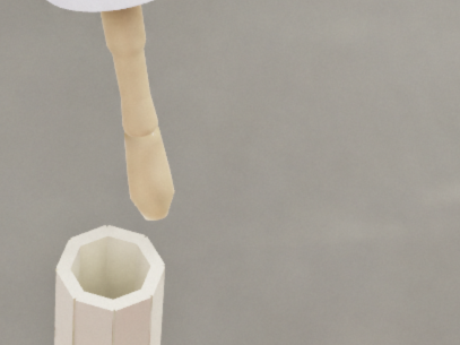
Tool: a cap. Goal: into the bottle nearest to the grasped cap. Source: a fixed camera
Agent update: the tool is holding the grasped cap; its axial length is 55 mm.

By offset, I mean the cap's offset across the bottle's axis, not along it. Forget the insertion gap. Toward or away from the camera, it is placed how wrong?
Too far away from the camera
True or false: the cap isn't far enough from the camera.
False
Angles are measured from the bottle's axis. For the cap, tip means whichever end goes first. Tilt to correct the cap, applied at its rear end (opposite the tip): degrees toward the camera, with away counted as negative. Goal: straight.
22°
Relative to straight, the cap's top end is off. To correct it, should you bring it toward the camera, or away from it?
toward
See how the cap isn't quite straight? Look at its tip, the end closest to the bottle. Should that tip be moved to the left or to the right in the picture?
Left
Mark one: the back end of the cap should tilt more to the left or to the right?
right
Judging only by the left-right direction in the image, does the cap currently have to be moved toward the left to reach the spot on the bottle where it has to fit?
Yes
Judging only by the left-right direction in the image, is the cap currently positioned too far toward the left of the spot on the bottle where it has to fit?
No
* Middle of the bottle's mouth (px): [110, 267]
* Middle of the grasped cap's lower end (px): [156, 216]
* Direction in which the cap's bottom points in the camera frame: [0.17, 0.87, 0.46]
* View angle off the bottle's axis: 38°
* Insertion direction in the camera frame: [0.00, 0.63, 0.77]
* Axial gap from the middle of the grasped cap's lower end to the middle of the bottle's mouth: 4.1 mm
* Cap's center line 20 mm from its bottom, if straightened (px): [163, 88]
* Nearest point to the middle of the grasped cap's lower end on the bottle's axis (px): [111, 243]
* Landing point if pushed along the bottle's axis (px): [154, 240]
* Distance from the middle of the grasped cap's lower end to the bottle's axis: 5.9 mm
